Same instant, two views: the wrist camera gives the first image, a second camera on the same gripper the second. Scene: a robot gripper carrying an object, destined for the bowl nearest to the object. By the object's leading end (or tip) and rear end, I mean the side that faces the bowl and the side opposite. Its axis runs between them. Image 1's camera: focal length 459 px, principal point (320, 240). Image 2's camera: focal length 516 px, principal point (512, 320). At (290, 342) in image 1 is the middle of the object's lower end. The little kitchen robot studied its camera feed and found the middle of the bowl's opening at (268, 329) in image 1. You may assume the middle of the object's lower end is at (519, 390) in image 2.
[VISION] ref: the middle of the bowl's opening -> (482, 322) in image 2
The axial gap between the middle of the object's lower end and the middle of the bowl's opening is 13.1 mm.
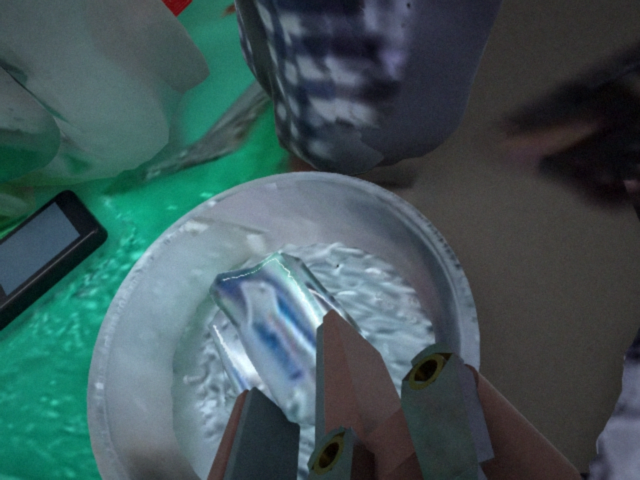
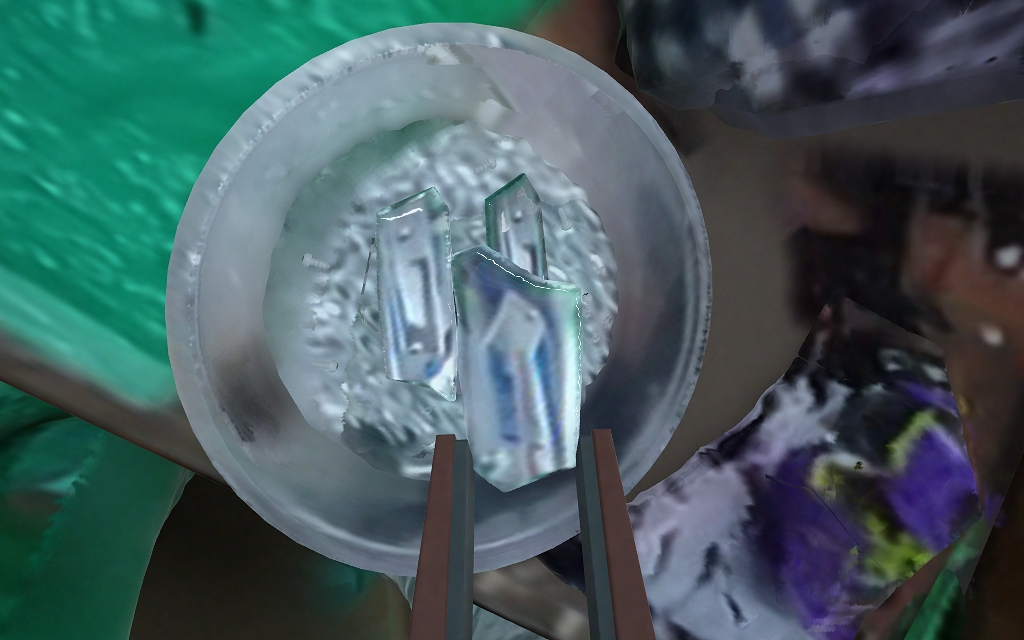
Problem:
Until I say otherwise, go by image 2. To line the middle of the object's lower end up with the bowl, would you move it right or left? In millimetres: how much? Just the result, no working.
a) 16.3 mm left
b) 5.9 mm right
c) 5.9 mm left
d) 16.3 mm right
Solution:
c
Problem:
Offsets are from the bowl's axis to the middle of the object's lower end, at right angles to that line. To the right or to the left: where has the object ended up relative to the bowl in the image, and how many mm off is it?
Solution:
To the right, 5.9 mm
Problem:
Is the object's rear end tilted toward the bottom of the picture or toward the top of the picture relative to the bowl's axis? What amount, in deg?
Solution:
down, 1°
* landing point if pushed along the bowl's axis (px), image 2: (504, 376)
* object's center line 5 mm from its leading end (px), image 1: (281, 339)
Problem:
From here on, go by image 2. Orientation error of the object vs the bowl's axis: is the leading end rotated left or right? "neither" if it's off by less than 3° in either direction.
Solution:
right
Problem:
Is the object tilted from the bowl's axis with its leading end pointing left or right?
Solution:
right
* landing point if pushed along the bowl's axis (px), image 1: (301, 355)
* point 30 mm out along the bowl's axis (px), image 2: (519, 347)
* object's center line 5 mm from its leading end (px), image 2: (520, 397)
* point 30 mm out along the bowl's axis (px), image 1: (236, 294)
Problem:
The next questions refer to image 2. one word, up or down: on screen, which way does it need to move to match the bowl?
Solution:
up
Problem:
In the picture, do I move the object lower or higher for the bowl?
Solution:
Move it higher in the picture.
